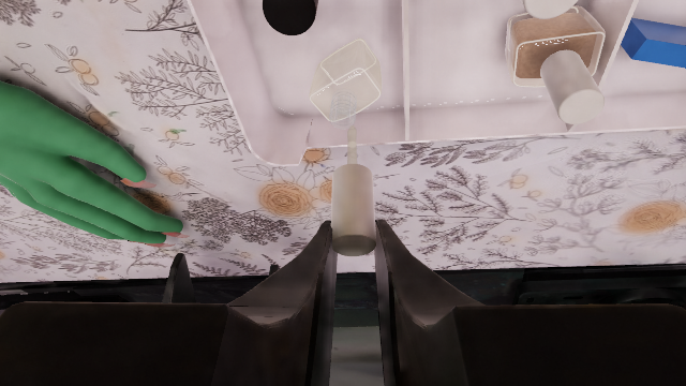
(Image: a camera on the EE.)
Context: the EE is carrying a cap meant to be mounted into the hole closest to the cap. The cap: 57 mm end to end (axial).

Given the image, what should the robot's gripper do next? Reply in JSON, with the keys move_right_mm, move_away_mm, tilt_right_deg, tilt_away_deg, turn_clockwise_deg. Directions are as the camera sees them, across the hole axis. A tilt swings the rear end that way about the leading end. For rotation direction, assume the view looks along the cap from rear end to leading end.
{"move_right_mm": -4.4, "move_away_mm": 0.6, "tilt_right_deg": -4, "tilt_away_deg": -3, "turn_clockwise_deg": 0}
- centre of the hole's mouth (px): (342, 120)
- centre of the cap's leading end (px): (351, 127)
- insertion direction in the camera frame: [0.07, -0.76, 0.65]
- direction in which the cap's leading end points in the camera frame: [0.00, -0.80, 0.60]
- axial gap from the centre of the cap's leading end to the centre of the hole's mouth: 0.0046 m
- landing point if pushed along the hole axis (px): (352, 120)
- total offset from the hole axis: 0.0044 m
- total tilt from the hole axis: 5°
